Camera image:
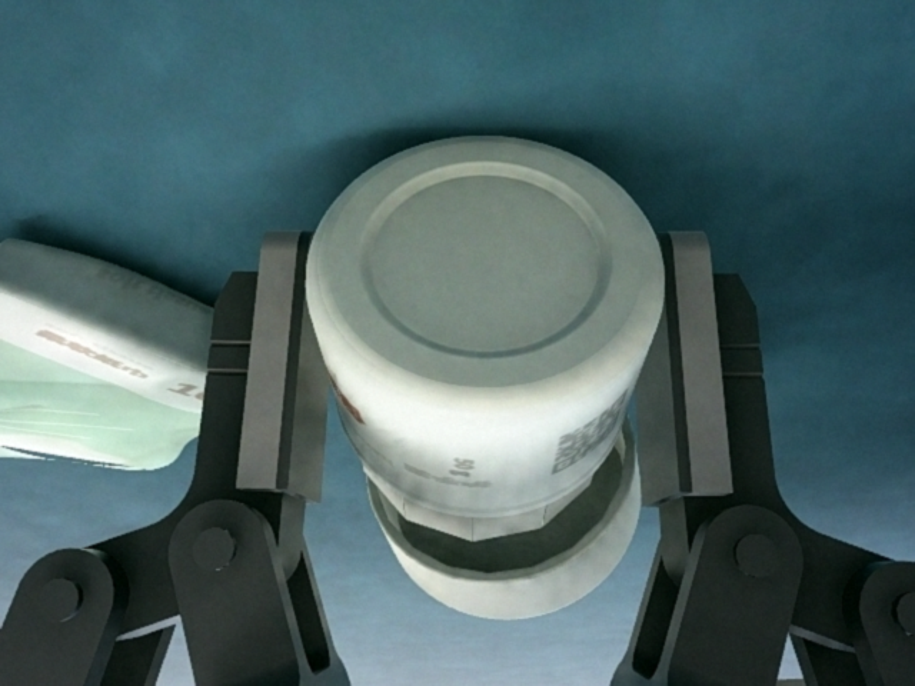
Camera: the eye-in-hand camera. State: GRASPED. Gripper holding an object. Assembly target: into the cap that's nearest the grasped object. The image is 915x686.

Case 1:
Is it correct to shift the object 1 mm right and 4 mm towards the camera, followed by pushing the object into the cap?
No. Swing the object's rear end 9° left and 7° away from the camera, pivoting on its leading end. Then make that move, and guide it straight in.
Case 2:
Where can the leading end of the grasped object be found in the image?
(479, 419)
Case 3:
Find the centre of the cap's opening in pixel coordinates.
(496, 450)
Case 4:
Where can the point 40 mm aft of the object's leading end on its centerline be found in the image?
(483, 291)
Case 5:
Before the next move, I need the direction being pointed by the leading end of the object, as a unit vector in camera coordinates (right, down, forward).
[0.01, 0.54, 0.84]
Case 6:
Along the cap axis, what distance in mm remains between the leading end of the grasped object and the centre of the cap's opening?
6 mm
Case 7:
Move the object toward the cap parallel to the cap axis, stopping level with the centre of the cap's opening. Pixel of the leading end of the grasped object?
(485, 436)
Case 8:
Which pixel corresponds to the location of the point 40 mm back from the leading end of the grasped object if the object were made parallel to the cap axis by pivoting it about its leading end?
(432, 278)
